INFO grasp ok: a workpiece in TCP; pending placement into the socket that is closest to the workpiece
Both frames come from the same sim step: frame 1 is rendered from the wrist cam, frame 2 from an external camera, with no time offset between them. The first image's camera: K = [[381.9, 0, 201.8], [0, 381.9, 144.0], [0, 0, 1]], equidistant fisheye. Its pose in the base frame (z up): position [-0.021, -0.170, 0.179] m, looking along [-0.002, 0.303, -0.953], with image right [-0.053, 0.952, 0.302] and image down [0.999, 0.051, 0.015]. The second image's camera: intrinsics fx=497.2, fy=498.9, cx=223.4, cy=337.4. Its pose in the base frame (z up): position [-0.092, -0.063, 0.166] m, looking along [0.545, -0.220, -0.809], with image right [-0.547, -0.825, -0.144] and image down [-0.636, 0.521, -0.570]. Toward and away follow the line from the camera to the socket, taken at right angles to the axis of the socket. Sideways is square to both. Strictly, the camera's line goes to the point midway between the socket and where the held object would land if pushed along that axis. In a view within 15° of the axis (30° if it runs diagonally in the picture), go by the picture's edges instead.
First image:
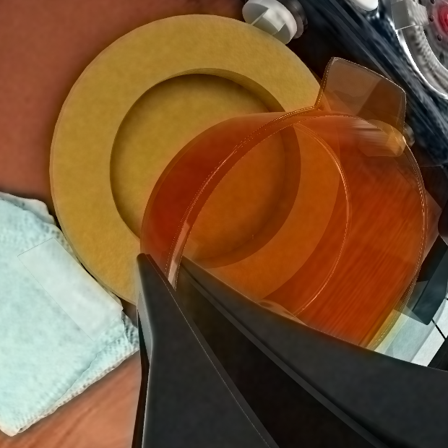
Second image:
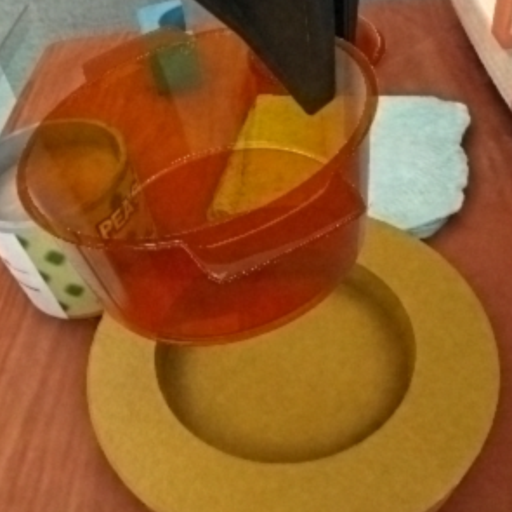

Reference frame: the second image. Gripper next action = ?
Tilt the workpiece's rear end 5 deg right, pivoting on its leading end. Move the workpiece 13 mm right and 15 mm toward the camera. Then guide it straight in.
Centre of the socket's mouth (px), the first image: (213, 170)
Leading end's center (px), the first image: (259, 234)
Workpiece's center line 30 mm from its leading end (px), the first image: (311, 265)
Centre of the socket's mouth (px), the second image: (279, 339)
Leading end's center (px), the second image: (222, 231)
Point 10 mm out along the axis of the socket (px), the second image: (278, 321)
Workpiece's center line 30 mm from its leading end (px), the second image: (194, 142)
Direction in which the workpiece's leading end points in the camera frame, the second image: [0.23, 0.58, 0.78]
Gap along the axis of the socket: 39 mm
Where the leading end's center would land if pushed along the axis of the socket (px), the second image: (237, 311)
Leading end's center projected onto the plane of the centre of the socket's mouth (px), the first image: (220, 214)

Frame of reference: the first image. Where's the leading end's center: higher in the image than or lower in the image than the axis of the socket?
Lower

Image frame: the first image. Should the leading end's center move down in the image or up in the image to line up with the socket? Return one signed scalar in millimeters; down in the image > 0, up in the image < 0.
-17

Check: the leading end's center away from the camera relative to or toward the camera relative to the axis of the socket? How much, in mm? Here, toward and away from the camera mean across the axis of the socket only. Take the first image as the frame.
Away, 11 mm

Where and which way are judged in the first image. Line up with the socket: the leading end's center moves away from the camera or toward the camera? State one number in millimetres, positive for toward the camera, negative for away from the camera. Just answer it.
11
